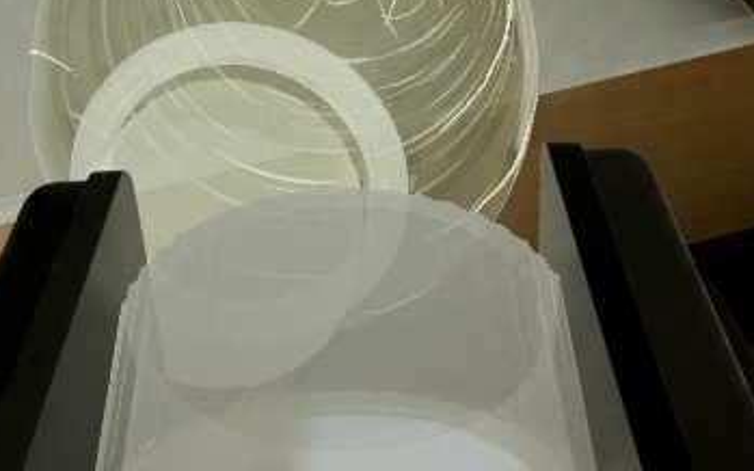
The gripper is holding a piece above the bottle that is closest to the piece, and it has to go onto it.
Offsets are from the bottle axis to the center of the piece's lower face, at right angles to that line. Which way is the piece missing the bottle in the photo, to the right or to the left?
It's missing it to the right.
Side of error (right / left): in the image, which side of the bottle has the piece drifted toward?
Right
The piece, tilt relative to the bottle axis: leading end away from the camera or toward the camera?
Toward
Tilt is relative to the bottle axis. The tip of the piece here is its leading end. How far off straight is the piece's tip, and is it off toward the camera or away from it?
21°, toward the camera
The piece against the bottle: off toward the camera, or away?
toward the camera
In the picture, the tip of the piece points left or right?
left
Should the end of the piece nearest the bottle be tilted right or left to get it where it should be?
right
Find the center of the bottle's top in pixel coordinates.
(208, 260)
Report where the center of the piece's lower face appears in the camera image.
(345, 342)
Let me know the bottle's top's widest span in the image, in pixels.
294
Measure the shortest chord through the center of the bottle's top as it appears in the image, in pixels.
264
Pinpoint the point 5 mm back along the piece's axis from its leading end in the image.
(346, 411)
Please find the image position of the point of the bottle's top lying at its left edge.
(64, 219)
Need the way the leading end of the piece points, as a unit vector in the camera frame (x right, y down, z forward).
[0.00, -0.62, 0.79]
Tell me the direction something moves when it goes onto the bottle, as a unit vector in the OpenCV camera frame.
[0.08, -0.26, 0.96]
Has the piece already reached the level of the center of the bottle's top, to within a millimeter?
No
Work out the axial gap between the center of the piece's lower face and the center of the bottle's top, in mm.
16.3
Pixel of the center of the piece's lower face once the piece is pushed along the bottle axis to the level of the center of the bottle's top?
(360, 233)
